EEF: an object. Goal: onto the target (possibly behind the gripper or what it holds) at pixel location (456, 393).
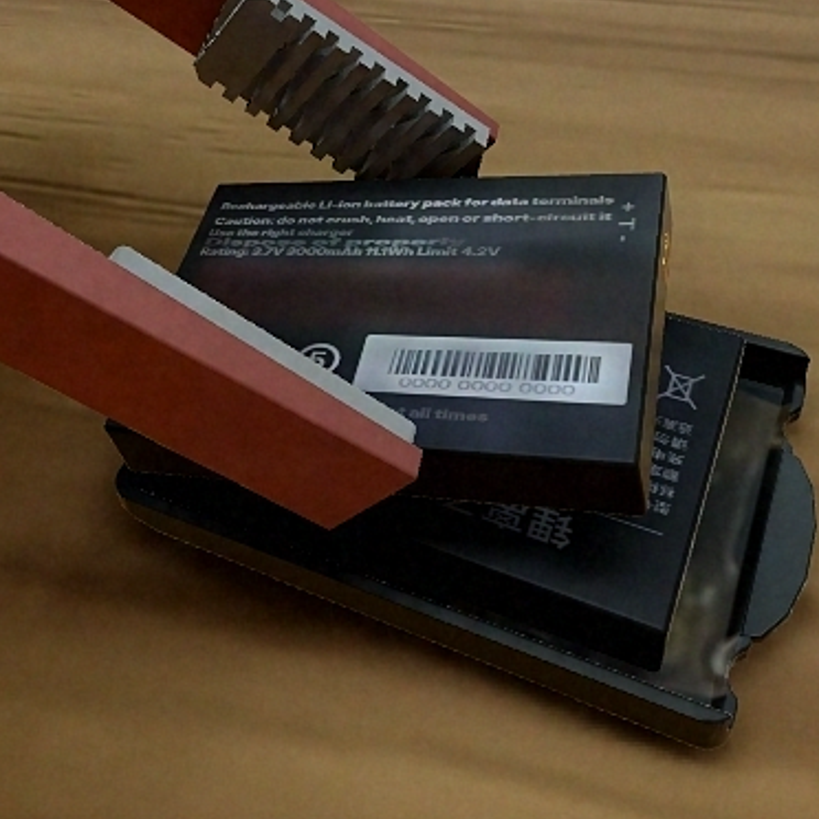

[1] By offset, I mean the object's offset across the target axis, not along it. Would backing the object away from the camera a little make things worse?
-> Yes

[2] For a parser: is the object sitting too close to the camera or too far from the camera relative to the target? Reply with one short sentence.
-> It is too far from the camera.

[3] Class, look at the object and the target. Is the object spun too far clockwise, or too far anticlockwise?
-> anticlockwise

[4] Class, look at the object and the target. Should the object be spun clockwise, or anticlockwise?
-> clockwise

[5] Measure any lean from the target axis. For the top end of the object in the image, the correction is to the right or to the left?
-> right

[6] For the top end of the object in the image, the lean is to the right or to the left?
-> left

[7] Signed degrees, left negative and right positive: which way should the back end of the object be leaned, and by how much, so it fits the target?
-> +10.2°

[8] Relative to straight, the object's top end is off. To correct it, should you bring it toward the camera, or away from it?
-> toward

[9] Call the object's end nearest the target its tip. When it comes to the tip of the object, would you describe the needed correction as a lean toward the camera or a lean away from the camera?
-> Away

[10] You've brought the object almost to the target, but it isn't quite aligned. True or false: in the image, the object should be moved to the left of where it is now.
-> False

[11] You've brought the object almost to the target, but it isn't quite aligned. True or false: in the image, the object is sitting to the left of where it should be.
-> True

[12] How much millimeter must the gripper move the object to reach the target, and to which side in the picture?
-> 7.0 mm to the right
